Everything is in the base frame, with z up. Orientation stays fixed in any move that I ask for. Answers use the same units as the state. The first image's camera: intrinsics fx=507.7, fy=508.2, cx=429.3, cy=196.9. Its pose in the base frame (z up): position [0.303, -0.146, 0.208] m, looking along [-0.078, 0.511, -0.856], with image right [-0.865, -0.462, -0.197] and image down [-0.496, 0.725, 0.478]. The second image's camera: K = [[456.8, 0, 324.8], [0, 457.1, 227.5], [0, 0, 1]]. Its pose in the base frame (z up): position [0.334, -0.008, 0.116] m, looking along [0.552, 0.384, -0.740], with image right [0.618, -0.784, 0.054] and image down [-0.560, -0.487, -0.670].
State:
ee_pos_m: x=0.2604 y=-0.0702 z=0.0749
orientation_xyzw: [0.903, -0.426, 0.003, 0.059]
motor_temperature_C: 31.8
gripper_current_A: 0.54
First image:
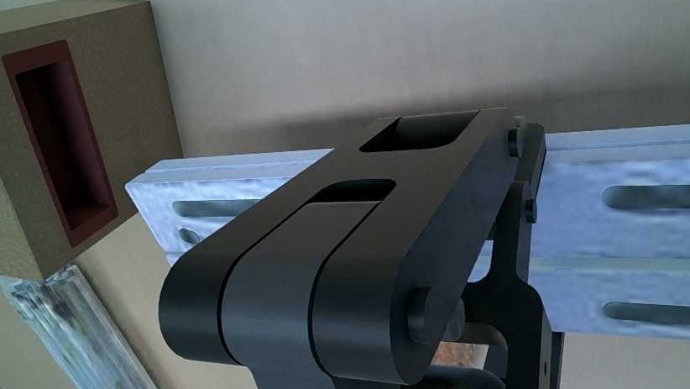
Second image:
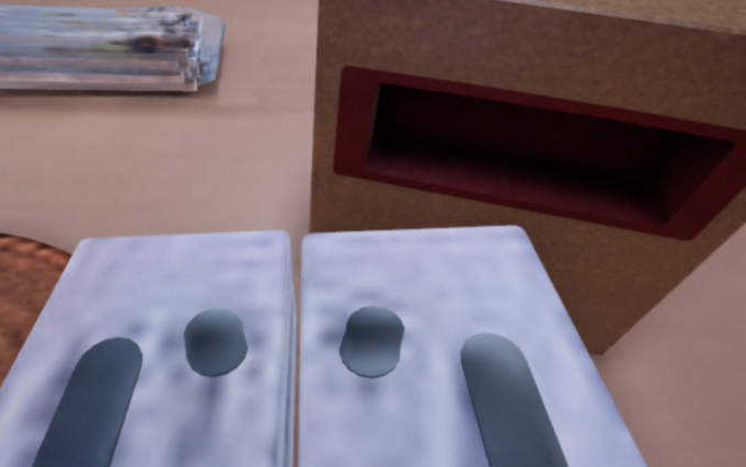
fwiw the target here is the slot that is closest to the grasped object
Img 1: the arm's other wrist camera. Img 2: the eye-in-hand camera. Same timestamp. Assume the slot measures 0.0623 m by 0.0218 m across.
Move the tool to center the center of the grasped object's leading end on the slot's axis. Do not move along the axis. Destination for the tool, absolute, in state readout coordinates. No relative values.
x=0.2752 y=-0.1014 z=0.0764

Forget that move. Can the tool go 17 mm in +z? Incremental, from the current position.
x=0.0000 y=0.0000 z=0.0170
